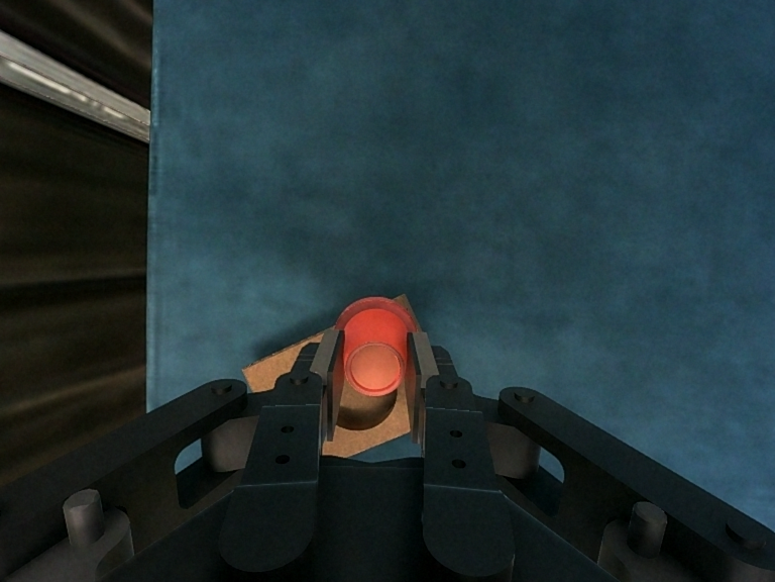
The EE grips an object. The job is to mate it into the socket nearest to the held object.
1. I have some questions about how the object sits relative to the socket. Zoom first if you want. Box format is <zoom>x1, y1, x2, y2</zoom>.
<zoom>150, 170, 510, 530</zoom>
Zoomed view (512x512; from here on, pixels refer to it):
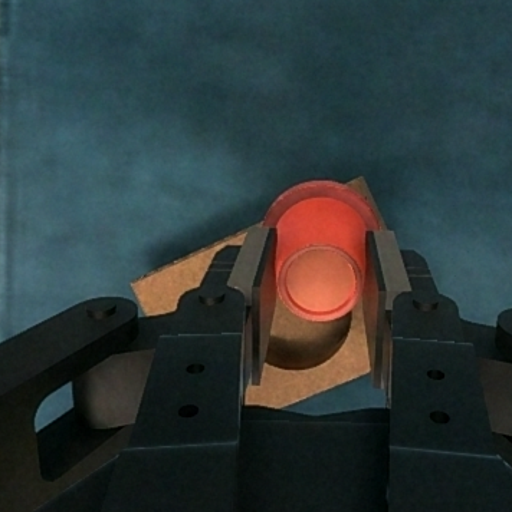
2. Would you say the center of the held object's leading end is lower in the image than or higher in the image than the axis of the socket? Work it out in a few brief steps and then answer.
Leading end at [321, 236], socket at [291, 311]
Gap along the axis ≈ 6.3 mm
Pushed straight in, it lands at [324, 233]
Its miss has a component of 79.6 px toward the top of the picture
Scale that way ≈ 3.35 px/mm
Offset = 79.6 / 3.35 = 23.8 mm
Final answer: Higher
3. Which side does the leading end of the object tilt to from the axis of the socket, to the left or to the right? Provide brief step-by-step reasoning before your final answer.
Leading end at [321, 236]
30 mm back along its center line: [320, 281]
If it were straight, that would be at [301, 258]
The difference has a component of 17.8 px to the right
At about 4.22 px/mm, that's 17.8 / 4.22 = 4.2 mm
Its tail end leans asin(4.2 / 30) = 8° that way, so its leading end points to the left
Final answer: Left
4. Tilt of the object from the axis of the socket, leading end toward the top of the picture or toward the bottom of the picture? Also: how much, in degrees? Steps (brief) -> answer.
Leading end at [321, 236]
30 mm back along its center line: [320, 281]
If it were straight, that would be at [301, 258]
The difference has a component of 23.4 px toward the bottom of the picture
At about 4.2 px/mm, that's 23.4 / 4.2 = 5.6 mm
Its tail end leans asin(5.6 / 30) = 11° that way, so its leading end points toward the top of the picture
Final answer: 11 deg up
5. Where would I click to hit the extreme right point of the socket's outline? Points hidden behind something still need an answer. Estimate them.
[352, 313]
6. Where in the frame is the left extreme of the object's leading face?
[261, 238]
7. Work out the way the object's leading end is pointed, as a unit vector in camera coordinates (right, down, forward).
[-0.02, -0.25, 0.97]
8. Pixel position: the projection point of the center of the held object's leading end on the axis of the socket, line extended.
[287, 318]
